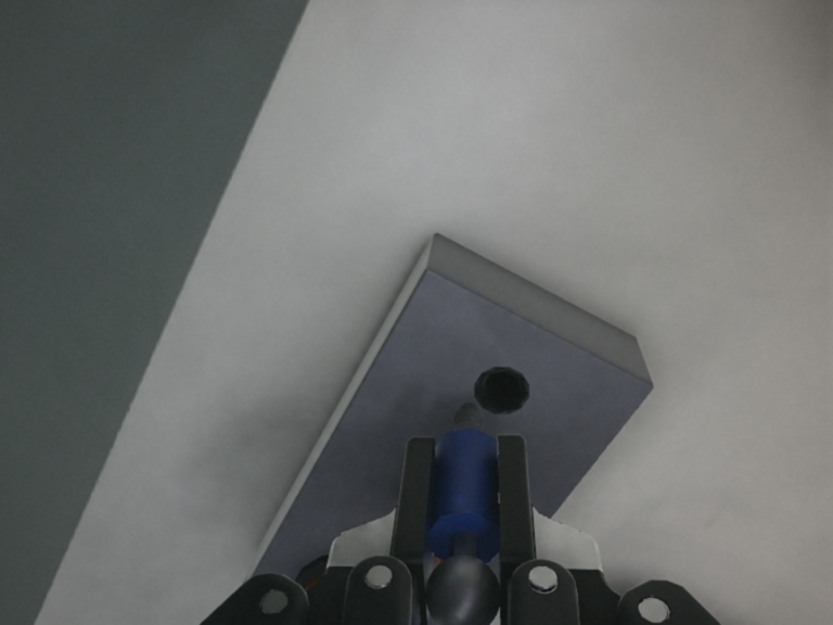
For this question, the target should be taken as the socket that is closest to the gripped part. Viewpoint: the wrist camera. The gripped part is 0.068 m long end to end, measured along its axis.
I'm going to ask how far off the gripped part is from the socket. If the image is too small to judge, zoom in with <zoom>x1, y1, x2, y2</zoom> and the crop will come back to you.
<zoom>370, 320, 530, 480</zoom>
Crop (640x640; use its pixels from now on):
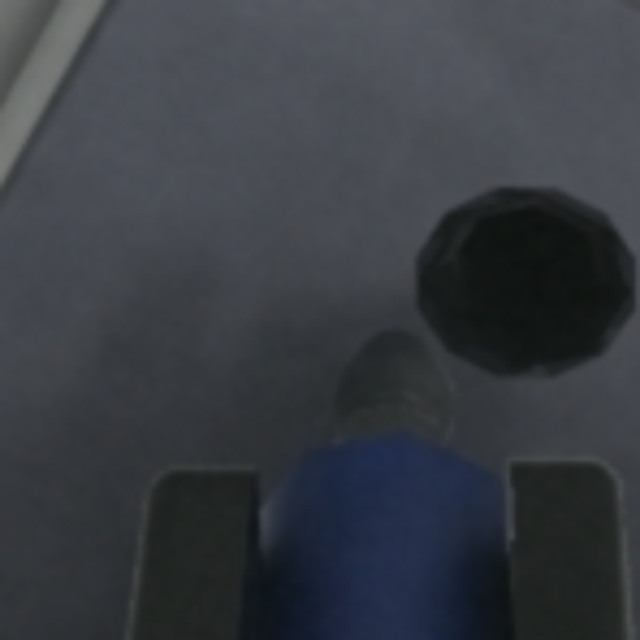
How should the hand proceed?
Swing the gripped part's tail end 5.5° closer to the camera, pivoting on its leading end. Shift the gripped part 8.7 mm right and 1.6 mm closer to the camera. Then push it straight in.
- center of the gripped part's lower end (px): [395, 357]
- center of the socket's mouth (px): [525, 283]
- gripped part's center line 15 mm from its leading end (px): [390, 505]
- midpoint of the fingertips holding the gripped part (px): [385, 588]
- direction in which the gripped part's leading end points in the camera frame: [0.08, -0.50, 0.86]
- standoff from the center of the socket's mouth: 7.6 mm
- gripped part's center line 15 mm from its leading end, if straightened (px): [386, 486]
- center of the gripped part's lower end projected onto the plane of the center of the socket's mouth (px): [399, 298]
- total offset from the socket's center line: 8.8 mm
